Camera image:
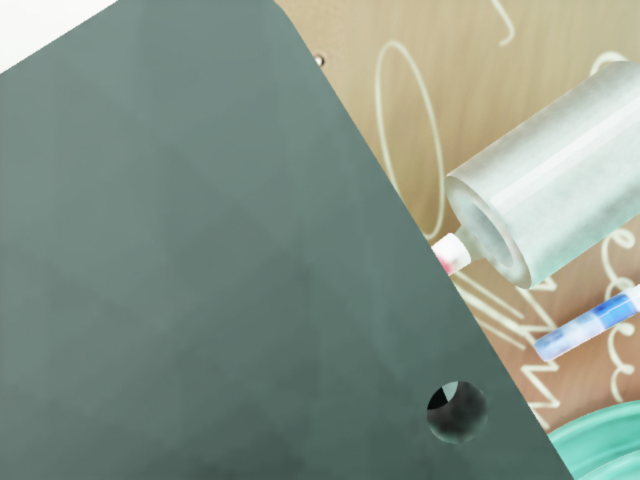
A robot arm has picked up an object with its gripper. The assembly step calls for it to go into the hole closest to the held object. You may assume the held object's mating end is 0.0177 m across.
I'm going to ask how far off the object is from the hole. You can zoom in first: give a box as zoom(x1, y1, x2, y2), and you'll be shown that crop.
zoom(430, 170, 570, 310)
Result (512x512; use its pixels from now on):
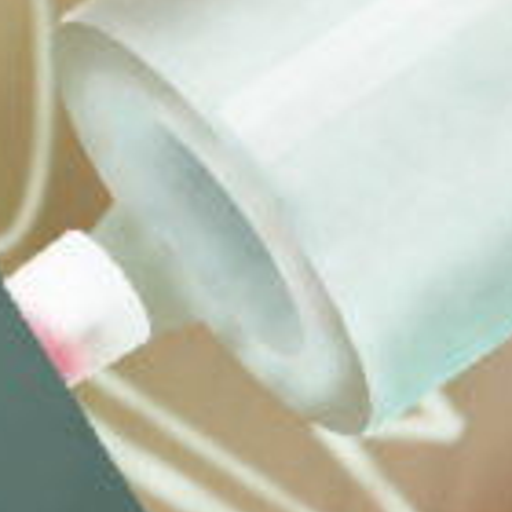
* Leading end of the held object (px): (107, 286)
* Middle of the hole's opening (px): (203, 229)
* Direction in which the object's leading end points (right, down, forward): [0.83, -0.55, 0.11]
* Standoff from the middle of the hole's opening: 5.9 mm
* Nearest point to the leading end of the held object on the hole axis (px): (124, 284)
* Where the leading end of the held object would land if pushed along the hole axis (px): (184, 232)
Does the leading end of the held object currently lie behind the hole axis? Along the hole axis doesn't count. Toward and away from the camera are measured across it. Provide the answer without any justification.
Yes
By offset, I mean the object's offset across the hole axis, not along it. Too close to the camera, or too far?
Too far.
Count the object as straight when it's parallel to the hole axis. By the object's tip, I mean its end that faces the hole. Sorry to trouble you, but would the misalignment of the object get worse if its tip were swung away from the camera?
Yes
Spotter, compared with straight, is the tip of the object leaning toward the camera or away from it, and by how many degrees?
Away from the camera, 4°
